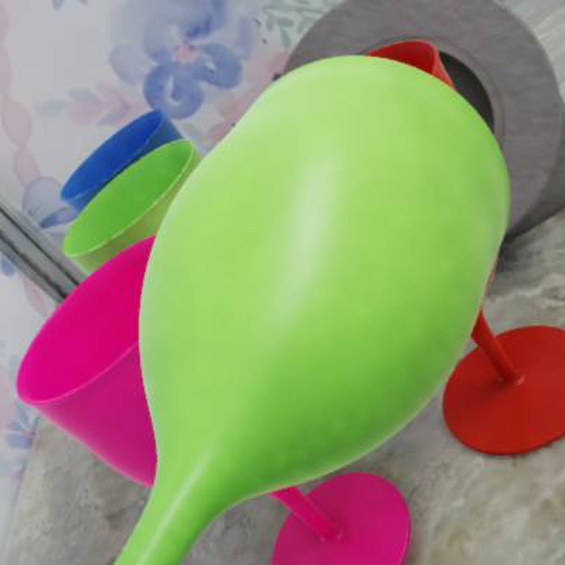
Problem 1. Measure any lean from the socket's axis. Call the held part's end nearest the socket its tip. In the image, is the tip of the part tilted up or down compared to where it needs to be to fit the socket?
up
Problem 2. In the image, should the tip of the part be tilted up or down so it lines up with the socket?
down
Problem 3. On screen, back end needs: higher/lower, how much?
Higher, 14°
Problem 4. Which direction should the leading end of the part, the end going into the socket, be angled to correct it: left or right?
left
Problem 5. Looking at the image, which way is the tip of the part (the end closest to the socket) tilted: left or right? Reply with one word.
right
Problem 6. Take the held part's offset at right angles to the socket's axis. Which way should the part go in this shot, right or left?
It should go left.
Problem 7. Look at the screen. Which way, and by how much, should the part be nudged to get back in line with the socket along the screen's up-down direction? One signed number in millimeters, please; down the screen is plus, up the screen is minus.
+4.8 mm
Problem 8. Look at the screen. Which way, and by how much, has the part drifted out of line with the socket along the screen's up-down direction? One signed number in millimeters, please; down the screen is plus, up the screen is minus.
-4.8 mm
